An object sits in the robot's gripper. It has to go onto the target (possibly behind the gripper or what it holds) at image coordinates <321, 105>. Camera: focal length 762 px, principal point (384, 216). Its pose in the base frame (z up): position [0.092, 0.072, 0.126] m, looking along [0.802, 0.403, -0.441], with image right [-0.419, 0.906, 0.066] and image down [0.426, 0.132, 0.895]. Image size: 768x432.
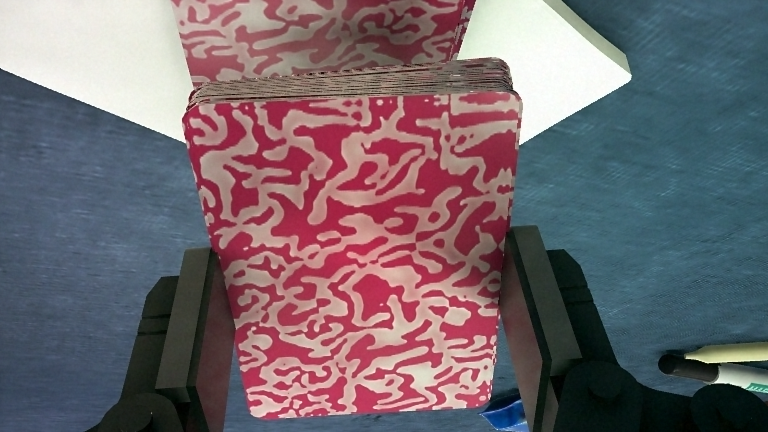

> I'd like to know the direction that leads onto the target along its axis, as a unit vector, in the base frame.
[0.00, 0.00, -1.00]
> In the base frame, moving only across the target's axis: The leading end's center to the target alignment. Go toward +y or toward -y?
-y
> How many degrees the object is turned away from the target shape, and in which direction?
6° counterclockwise
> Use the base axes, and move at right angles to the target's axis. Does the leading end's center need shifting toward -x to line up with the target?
no
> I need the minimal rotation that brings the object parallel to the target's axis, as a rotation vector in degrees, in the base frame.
[-11, 22, 0]
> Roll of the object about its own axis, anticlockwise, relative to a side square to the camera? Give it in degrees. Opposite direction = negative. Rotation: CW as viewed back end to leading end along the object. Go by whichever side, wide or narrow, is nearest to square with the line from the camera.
+2
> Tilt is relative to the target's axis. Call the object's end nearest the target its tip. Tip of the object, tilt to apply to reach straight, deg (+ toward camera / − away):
25°
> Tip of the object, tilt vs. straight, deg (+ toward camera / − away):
-25°
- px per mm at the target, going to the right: 4.2
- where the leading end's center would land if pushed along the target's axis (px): (358, 102)
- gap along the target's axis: 38.1 mm
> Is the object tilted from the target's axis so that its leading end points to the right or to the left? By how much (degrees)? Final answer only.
right, 1°
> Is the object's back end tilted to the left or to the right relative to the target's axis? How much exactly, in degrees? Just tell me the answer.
left, 1°
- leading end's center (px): (367, 249)
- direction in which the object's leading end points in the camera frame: [-0.05, -0.63, 0.77]
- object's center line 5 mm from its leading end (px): (367, 265)
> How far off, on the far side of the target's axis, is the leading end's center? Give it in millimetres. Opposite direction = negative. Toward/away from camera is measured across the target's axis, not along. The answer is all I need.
-0.5
